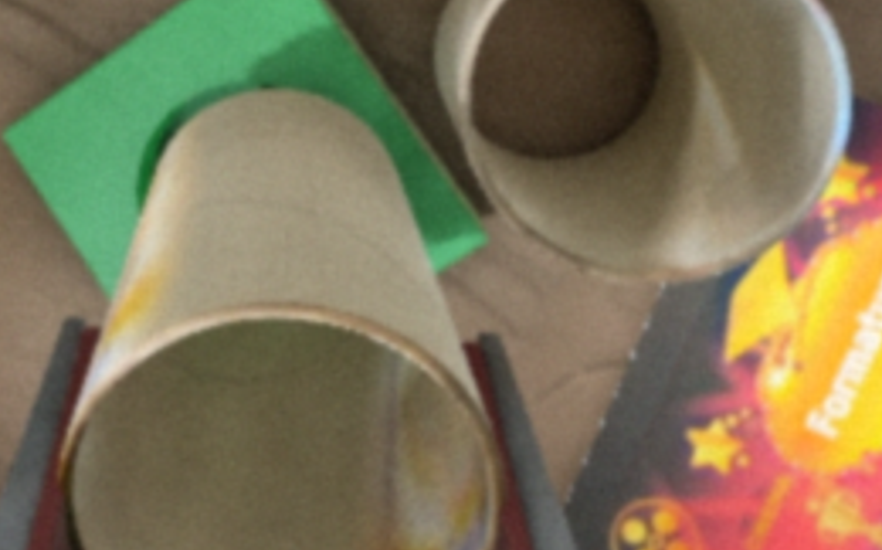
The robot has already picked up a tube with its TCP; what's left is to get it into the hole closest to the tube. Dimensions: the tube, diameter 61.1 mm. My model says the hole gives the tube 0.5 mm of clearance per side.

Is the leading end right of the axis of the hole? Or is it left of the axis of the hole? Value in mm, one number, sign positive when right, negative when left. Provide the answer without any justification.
10.9

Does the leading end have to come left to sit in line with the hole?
yes

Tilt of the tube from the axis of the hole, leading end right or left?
left

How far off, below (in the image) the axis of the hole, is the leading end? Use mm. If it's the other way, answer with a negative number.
-2.5

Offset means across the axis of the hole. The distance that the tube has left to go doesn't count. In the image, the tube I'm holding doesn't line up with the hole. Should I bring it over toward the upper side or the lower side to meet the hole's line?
lower

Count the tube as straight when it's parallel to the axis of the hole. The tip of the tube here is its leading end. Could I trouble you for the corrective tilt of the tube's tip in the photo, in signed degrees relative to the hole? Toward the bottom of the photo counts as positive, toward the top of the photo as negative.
+10°

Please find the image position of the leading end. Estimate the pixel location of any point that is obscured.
[275, 209]

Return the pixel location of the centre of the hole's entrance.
[247, 196]

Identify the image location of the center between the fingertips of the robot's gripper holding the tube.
[278, 380]

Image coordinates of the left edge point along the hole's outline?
[136, 191]

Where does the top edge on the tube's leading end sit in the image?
[276, 88]

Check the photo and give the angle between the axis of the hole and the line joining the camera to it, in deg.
17

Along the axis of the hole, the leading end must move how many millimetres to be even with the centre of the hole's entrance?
Unclear at this size: about 3 to 28 mm. A closer look would help.

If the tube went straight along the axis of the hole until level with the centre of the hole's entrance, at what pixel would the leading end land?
[286, 189]
